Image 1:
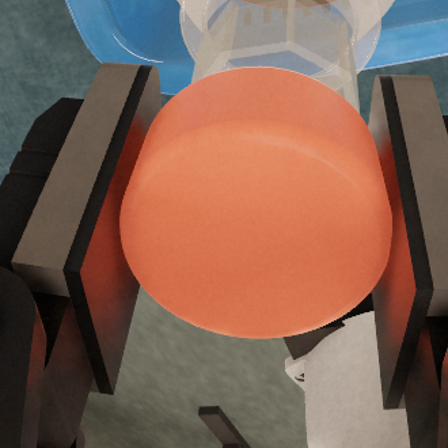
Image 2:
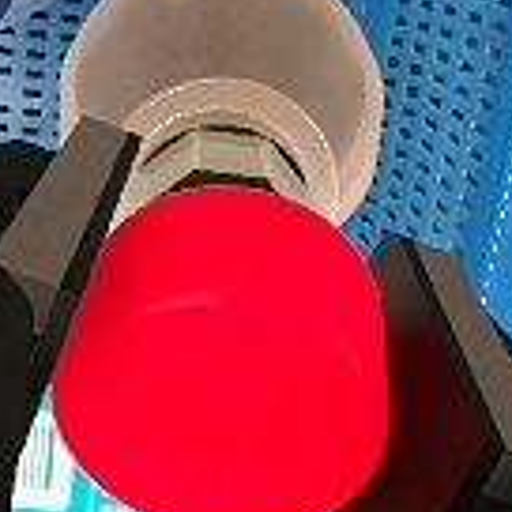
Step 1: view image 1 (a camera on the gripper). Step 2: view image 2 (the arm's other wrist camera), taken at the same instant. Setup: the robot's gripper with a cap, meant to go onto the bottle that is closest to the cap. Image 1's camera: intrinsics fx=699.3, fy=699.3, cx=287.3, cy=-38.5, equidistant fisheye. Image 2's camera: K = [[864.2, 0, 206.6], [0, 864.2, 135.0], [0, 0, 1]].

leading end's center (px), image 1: (259, 168)
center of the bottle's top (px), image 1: (275, 110)
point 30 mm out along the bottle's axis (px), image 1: (264, 292)
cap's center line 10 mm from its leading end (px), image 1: (257, 214)
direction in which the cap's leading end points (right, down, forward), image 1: [-0.01, -0.25, 0.97]
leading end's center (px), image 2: (232, 303)
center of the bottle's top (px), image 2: (218, 255)
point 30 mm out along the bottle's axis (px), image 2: (218, 400)
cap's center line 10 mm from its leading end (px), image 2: (222, 372)
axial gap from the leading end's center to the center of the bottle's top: 0.0113 m
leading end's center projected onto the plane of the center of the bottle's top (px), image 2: (231, 260)
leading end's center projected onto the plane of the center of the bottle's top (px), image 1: (264, 110)

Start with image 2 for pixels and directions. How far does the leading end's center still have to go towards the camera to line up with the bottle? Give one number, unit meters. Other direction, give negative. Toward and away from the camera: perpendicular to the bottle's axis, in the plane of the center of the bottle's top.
0.0006

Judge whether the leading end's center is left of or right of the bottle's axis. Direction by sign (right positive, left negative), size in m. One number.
0.0014

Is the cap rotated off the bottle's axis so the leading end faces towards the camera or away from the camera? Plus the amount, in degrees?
12.8° towards

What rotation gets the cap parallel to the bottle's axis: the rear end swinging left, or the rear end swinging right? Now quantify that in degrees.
6.5° right
